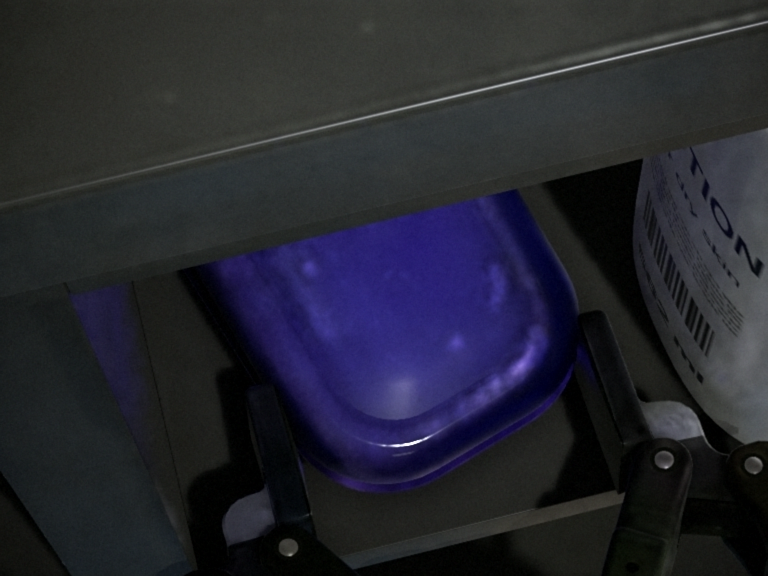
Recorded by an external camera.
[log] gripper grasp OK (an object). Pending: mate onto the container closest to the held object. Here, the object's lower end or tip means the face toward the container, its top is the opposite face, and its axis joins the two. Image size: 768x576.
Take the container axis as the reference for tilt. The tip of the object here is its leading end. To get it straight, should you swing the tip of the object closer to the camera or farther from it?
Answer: closer

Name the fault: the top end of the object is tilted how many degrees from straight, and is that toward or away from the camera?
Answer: 14 degrees toward the camera

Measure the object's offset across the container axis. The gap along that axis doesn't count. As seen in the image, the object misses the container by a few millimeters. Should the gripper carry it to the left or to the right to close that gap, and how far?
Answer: To the left, 1 mm

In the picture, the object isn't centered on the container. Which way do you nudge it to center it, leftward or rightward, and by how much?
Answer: Leftward, 1 mm

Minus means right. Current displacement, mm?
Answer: -1 mm

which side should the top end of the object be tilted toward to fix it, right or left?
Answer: left

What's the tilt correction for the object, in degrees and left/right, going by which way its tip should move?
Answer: 6° right

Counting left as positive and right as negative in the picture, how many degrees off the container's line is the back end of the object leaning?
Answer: -6°
